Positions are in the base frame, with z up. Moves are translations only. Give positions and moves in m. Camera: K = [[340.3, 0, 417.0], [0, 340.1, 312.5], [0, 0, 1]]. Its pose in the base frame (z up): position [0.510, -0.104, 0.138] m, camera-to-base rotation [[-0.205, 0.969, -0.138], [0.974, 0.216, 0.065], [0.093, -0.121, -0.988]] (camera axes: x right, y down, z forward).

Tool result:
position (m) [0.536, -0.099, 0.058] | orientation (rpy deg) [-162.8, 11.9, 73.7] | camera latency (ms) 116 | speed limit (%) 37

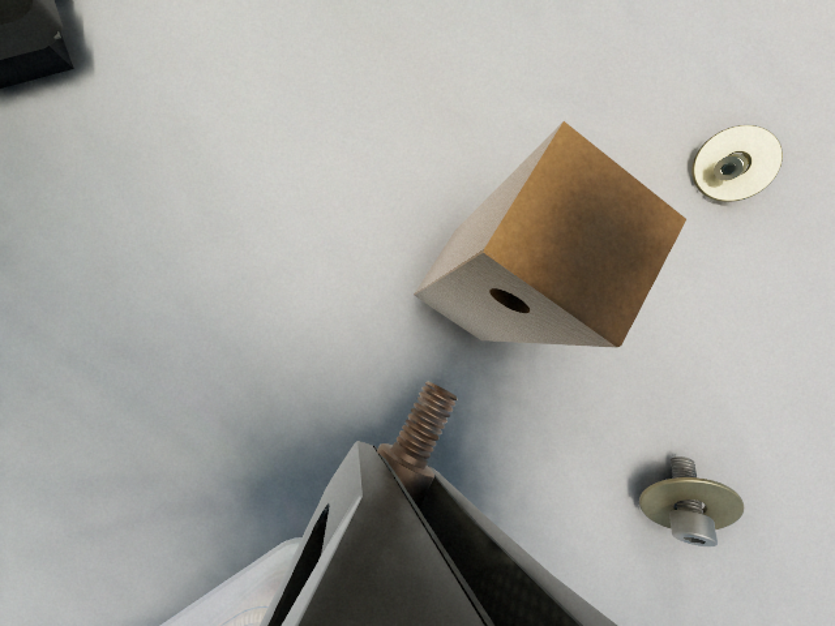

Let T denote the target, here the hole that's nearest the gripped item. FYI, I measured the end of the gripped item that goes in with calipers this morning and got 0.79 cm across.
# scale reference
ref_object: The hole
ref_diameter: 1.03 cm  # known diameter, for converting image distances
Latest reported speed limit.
37%
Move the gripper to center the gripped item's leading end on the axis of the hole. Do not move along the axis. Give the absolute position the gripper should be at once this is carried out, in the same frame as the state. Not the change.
[0.537, -0.096, 0.055]
